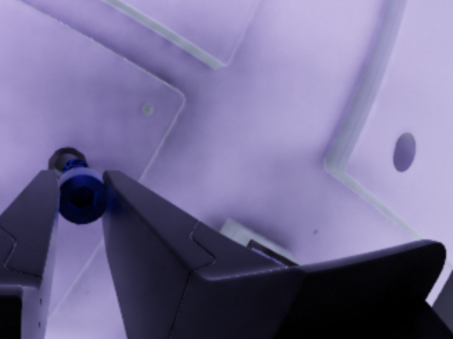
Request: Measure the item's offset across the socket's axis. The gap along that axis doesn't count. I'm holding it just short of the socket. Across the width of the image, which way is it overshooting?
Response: To the right.

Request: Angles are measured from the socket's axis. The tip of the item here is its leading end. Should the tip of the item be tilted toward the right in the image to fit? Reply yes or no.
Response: no
